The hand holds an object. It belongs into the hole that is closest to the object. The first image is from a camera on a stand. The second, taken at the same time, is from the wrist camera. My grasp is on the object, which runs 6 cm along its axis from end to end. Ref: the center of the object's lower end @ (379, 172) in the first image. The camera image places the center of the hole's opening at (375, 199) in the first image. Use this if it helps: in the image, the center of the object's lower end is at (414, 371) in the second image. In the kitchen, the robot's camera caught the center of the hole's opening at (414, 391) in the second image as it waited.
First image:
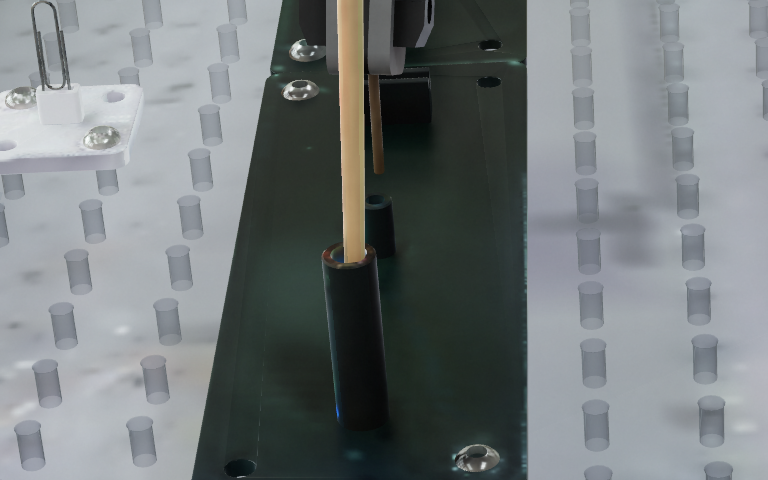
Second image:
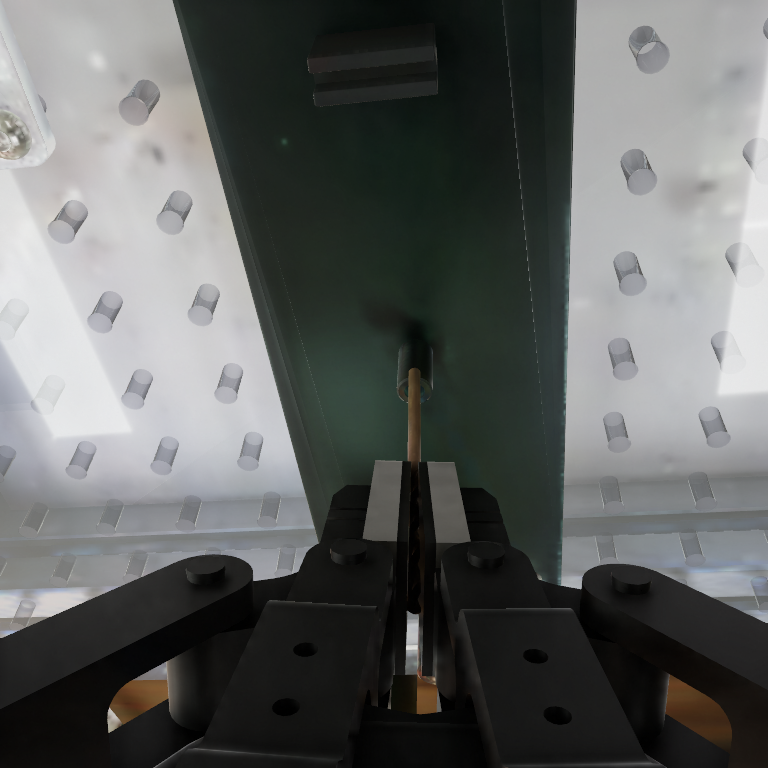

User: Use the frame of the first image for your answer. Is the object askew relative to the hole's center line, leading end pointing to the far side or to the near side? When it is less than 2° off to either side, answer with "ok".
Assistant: ok

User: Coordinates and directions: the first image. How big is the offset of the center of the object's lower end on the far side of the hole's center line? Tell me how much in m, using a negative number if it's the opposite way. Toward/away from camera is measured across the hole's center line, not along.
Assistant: 0.0080

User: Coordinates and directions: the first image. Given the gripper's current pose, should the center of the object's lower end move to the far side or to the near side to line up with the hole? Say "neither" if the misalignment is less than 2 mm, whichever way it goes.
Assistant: near side
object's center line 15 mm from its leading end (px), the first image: (375, 116)
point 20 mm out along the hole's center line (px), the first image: (368, 124)
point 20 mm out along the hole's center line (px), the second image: (412, 456)
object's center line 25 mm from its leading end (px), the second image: (414, 455)
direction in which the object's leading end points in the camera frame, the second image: [0.03, -0.65, 0.76]
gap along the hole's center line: 0.0029 m
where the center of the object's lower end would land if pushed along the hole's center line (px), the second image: (414, 363)
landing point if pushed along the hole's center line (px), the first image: (380, 182)

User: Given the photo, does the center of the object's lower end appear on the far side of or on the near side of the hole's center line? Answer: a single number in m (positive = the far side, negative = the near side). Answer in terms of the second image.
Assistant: -0.0081

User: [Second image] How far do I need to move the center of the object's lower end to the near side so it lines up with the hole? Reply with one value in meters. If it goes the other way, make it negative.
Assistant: -0.0081
